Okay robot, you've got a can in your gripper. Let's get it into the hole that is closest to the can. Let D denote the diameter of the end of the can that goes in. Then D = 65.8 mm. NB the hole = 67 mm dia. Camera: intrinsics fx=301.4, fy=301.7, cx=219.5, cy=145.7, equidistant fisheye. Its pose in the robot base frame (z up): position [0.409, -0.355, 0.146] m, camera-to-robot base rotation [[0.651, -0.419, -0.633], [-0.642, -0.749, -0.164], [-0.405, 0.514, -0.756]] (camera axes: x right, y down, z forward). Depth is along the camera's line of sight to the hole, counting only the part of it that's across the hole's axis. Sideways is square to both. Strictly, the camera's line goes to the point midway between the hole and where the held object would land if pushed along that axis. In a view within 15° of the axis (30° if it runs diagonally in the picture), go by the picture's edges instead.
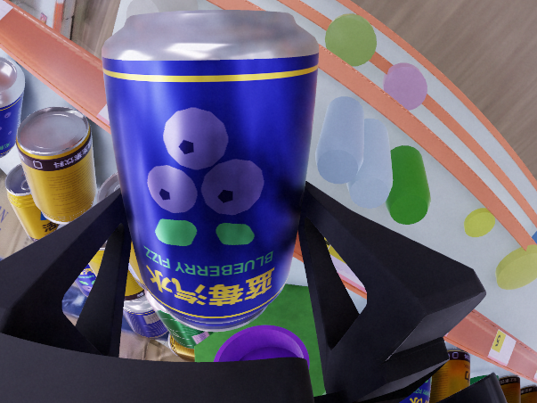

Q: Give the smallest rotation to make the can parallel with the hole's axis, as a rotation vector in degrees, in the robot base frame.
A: [8, -4, 13]
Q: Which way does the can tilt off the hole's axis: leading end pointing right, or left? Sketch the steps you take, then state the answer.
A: Leading end at (215, 284)
50 mm back along its center line: (213, 199)
If it were straight, that would be at (178, 206)
The difference has a component of 34.4 px right
At about 2.64 px/mm, that's 34.4 / 2.64 = 13.0 mm
Its back end leans asin(13.0 / 50) = 15° that way, so its leading end points left
Final answer: Left
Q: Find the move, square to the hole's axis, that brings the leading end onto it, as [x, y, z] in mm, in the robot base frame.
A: [0.4, -0.2, -0.7]
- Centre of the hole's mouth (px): (259, 365)
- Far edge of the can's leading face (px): (198, 248)
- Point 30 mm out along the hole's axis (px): (252, 352)
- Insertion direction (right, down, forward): [0.27, 0.86, 0.44]
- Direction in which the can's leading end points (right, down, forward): [0.01, 0.91, 0.41]
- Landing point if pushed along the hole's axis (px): (258, 366)
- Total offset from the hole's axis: 0.8 mm
